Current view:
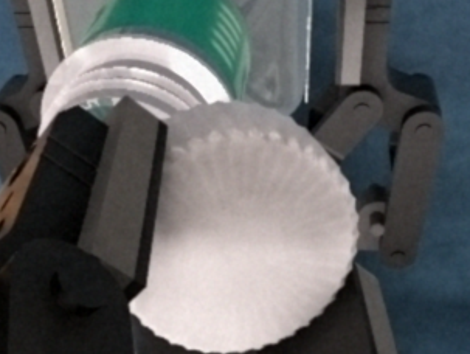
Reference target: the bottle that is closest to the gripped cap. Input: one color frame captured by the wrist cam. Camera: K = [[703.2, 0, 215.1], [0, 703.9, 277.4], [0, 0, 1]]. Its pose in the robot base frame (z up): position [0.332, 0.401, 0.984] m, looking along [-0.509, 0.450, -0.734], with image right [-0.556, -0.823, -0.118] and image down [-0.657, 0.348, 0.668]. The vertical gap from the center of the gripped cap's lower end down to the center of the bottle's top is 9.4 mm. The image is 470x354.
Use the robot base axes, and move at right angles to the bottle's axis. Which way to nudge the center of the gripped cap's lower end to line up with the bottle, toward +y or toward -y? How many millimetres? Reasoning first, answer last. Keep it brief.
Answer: Move to the right ≈ -17.3 mm, along [-0.76, -0.65, 0.00]
Move away from the viewer ≈ 5.6 mm, along [-0.65, 0.76, 0.00]
y: -17.3 × -0.65 + 5.6 × 0.76 = 15.5 mm
=> 15.5 mm +y
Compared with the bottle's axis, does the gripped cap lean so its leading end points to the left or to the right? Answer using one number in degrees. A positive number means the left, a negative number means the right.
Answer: 12
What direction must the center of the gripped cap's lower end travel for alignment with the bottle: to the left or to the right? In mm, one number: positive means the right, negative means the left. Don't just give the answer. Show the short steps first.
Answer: Leading end at [222, 213], bottle at [123, 177]
Gap along the axis ≈ 9.4 mm
Pushed straight on, it lands at [228, 180]
Its miss has a component of 101.7 px to the right
Scale that way ≈ 5.89 px/mm
Offset = 101.7 / 5.89 = 17.3 mm
=> -17.3
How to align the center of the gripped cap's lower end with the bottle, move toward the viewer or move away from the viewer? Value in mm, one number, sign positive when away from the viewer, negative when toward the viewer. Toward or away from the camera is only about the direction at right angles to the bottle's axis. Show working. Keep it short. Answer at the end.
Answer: Leading end at [222, 213], bottle at [123, 177]
Gap along the axis ≈ 9.4 mm
Pushed straight on, it lands at [228, 180]
Its miss has a component of 26.8 px toward the viewer
Scale that way ≈ 4.8 px/mm
Offset = 26.8 / 4.8 = 5.6 mm
=> 5.6
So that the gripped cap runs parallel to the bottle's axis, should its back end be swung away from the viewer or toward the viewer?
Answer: Away
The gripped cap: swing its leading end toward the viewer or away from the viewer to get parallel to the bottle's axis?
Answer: Toward
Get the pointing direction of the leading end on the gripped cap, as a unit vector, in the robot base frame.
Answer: [-0.03, 0.36, -0.93]
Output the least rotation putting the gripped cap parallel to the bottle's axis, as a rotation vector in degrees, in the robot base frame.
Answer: [-21, -2, 0]
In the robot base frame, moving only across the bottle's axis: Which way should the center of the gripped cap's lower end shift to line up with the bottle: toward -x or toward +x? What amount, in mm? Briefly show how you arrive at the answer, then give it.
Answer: Move to the right ≈ -17.3 mm, along [-0.76, -0.65, 0.00]
Move away from the viewer ≈ 5.6 mm, along [-0.65, 0.76, 0.00]
x: -17.3 × -0.76 + 5.6 × -0.65 = 9.5 mm
=> 9.5 mm +x
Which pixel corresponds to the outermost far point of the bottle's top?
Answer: [109, 241]
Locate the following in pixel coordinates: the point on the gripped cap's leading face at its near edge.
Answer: [250, 99]
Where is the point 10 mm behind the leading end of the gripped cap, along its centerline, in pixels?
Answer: [234, 240]
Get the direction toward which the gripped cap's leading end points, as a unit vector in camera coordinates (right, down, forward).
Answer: [-0.16, -0.48, 0.86]
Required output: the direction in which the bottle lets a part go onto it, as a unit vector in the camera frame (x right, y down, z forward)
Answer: [0.12, -0.67, 0.73]
